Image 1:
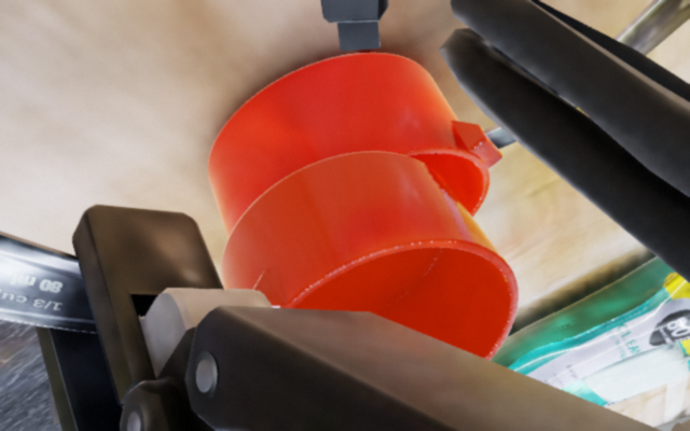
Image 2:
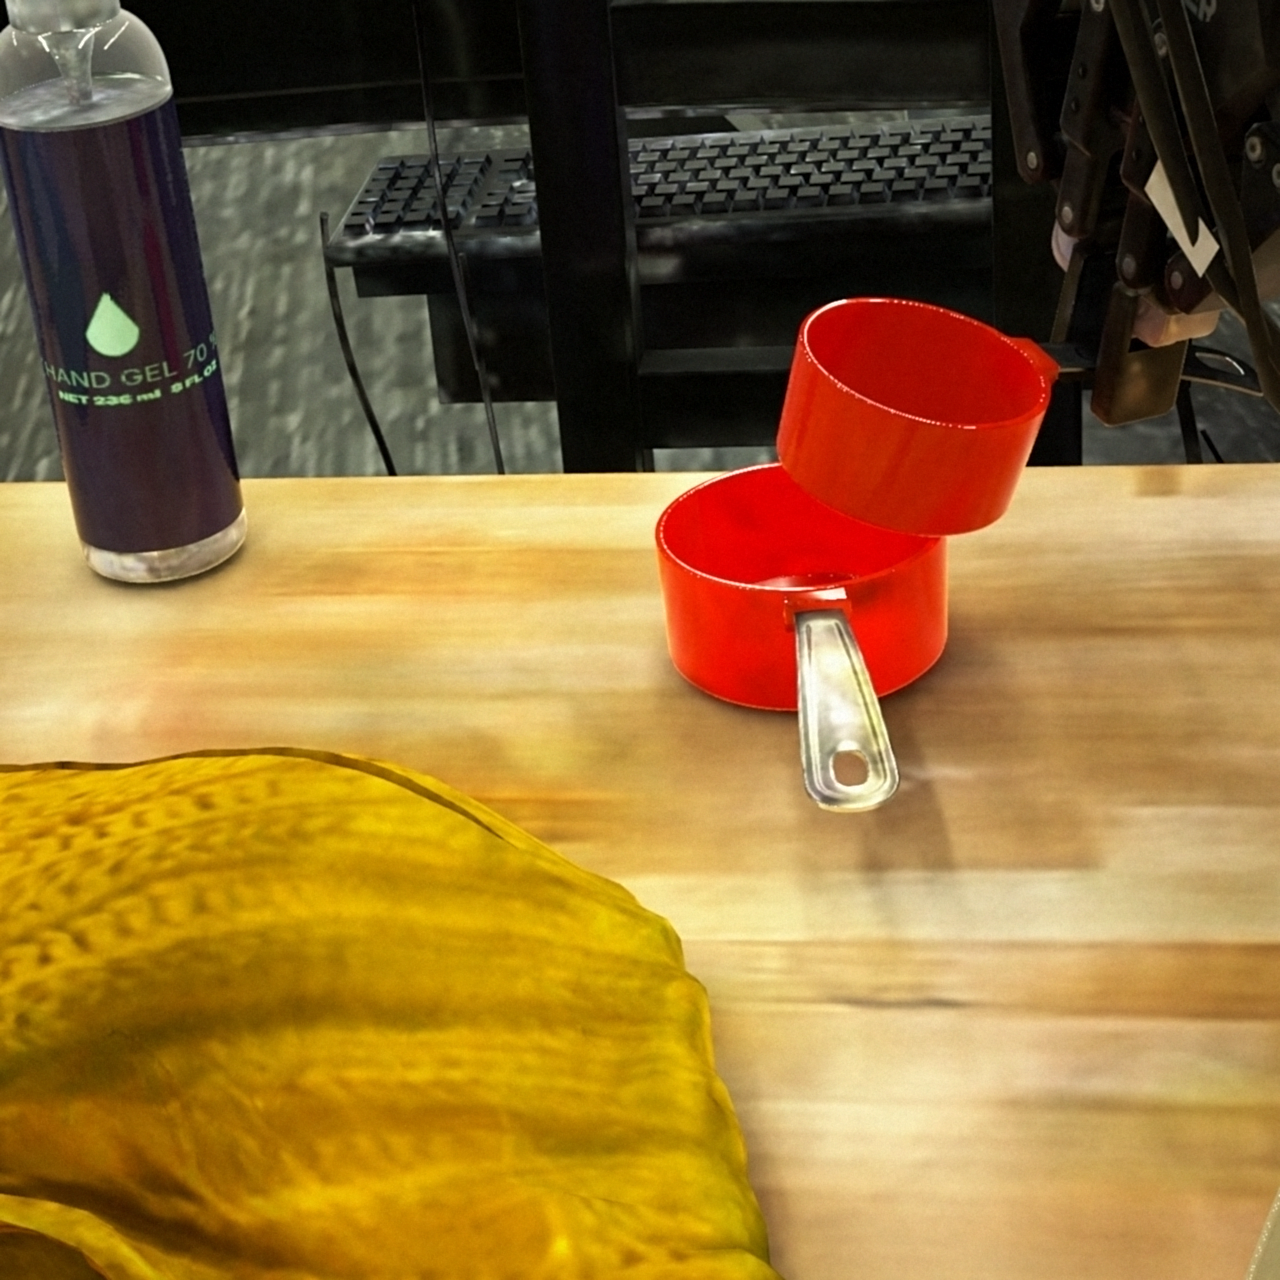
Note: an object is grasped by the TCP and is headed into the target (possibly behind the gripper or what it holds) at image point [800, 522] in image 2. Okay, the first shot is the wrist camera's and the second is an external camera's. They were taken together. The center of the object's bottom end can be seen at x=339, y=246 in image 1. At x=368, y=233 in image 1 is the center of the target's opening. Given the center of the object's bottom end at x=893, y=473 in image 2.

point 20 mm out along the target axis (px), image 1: x=398, y=296
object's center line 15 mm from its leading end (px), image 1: x=360, y=290
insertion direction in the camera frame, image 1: [-0.37, -0.81, 0.45]
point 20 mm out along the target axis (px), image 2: x=795, y=448
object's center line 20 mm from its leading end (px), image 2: x=912, y=403
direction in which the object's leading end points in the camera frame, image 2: [-0.19, 0.81, 0.55]
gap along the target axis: 10.4 mm
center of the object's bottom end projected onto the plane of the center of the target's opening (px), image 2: x=894, y=511
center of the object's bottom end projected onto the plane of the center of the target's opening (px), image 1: x=324, y=212
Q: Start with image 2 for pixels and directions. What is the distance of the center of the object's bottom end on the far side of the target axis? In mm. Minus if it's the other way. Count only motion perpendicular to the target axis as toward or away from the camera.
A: 3.2
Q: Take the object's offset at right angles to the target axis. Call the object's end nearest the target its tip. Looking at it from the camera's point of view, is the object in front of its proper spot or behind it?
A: behind
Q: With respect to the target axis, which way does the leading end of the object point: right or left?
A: left
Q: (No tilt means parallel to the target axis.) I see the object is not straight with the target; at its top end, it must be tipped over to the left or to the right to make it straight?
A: It must be tipped to the left.
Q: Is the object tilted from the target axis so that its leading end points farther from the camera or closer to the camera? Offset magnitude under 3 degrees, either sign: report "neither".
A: farther
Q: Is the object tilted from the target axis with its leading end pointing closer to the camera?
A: no
